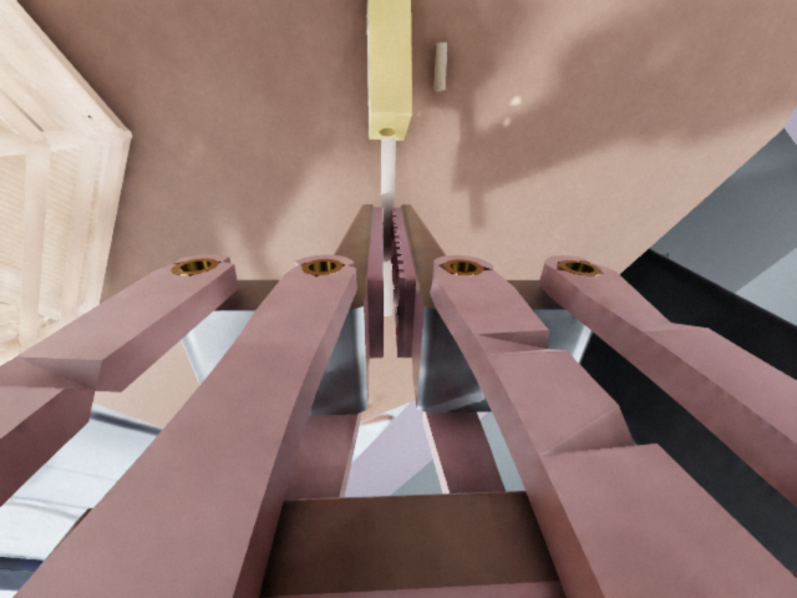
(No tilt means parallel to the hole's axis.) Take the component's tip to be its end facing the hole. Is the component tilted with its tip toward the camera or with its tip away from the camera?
It's tilted 13° with its tip toward the camera.

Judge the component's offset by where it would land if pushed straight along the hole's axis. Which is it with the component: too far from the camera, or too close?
Too close to the camera, 2.8 mm.

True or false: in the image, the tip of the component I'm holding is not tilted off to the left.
True

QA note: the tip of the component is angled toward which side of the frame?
Right
